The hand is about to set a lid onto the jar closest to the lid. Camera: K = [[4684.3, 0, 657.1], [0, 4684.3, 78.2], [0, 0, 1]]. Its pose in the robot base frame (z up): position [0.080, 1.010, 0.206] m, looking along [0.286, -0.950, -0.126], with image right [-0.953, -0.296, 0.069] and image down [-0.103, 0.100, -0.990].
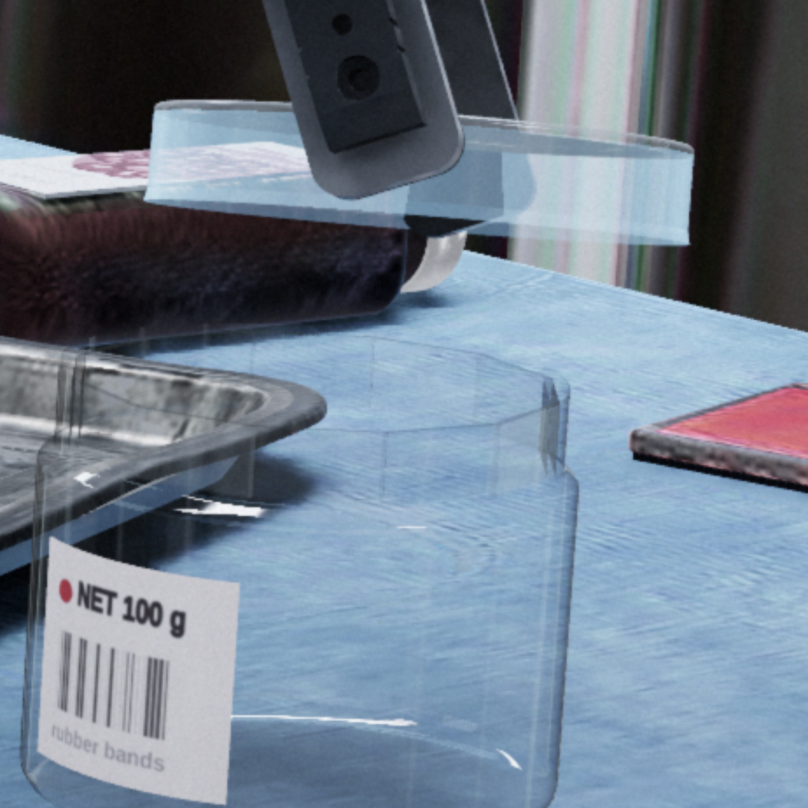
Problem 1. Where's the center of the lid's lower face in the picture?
(417, 222)
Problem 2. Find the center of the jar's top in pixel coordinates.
(317, 378)
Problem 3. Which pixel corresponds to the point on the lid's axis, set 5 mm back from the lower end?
(419, 190)
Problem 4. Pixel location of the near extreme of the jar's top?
(311, 428)
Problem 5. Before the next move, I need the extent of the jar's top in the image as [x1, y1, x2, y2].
[71, 330, 560, 430]
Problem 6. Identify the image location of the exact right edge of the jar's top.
(563, 392)
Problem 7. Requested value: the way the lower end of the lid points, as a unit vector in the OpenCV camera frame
[-0.08, 1.00, -0.06]
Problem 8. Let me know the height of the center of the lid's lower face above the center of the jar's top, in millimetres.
25.3 mm
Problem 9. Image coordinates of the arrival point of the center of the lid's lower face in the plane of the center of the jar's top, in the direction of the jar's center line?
(406, 384)
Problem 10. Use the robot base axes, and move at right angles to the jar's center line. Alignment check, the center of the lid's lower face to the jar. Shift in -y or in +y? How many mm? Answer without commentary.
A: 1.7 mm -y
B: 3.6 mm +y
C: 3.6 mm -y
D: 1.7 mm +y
B
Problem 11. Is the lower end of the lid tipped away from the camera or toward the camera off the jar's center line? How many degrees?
Toward, 11°
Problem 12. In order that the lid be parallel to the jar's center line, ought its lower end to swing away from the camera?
Yes
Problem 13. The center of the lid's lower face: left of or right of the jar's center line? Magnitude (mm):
Right, 13.8 mm
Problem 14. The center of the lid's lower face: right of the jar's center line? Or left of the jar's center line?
Right
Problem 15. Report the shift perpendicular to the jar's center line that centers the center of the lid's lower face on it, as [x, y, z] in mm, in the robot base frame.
[13.4, 3.6, 0.0]
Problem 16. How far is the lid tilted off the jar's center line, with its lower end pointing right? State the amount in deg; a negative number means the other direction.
-1
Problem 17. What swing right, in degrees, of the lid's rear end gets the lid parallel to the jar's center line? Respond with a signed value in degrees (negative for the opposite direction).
-1
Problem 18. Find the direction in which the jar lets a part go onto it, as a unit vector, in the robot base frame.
[0.00, 0.00, -1.00]
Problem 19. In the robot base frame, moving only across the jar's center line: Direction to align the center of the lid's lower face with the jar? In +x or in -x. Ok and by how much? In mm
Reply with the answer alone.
+x, 13.4 mm
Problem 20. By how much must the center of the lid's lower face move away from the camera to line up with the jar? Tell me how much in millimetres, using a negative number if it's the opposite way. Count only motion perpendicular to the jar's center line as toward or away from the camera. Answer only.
+1.3
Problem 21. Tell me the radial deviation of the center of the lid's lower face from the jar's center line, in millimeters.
13.9 mm
